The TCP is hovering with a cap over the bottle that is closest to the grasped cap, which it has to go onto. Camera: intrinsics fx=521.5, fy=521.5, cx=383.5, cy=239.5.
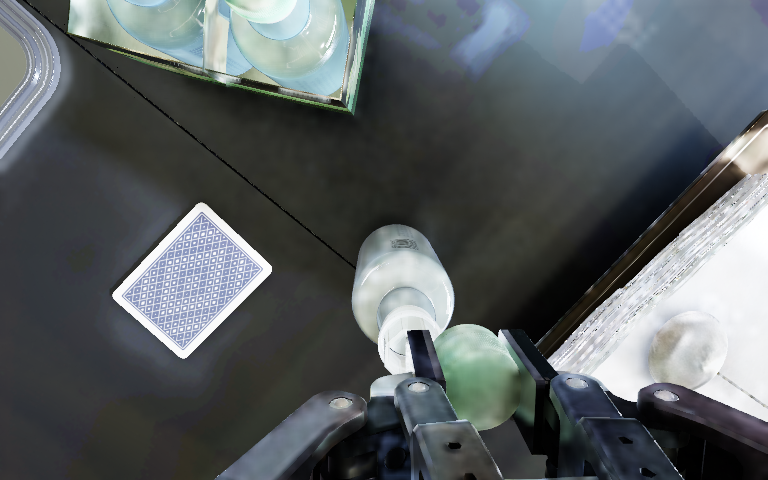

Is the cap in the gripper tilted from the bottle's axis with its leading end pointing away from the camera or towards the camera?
Towards
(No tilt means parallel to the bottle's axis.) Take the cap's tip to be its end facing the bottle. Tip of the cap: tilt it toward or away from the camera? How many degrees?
Away, 2.4°
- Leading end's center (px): [465, 361]
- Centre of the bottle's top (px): [413, 356]
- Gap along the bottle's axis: 14.8 mm
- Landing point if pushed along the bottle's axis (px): [458, 343]
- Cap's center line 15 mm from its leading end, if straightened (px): [474, 381]
